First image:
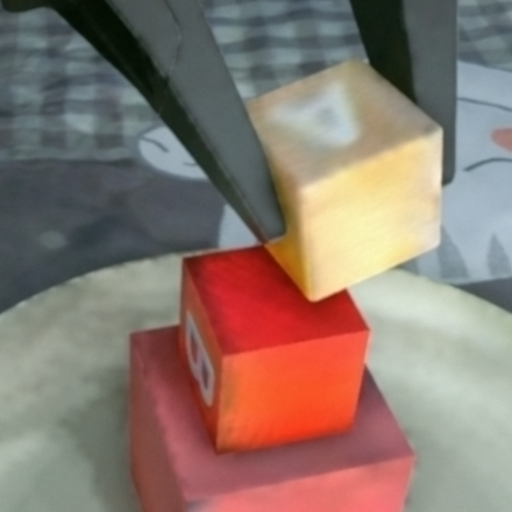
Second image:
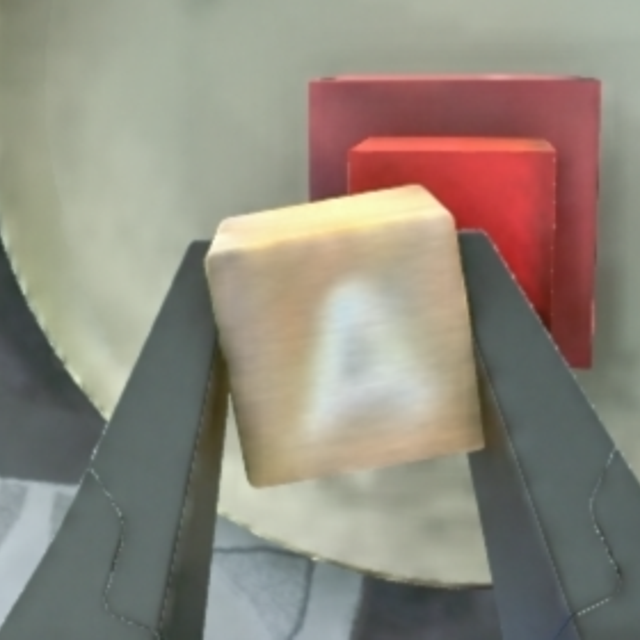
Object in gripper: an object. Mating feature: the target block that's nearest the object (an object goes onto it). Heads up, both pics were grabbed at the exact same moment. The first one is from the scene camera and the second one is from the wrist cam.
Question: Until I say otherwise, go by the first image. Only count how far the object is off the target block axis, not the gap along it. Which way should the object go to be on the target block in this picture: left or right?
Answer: left
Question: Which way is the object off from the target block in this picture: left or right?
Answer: right
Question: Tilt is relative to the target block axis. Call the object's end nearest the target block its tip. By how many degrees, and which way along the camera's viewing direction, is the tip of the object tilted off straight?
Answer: 4° away from the camera
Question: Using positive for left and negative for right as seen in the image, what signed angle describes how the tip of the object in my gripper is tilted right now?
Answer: -9°
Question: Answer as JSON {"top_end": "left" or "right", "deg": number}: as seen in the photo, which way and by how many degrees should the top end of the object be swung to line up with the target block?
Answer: {"top_end": "right", "deg": 9}
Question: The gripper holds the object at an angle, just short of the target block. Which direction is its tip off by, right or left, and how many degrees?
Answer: Right, 9 degrees
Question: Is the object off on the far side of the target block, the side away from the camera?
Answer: Yes
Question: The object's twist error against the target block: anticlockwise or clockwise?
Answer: The twist error is anticlockwise.
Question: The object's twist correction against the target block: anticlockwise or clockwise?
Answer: The twist correction is clockwise.
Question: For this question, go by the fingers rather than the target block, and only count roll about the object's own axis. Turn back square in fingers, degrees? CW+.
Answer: +8°
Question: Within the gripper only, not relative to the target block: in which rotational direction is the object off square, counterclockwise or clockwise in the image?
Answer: Counterclockwise
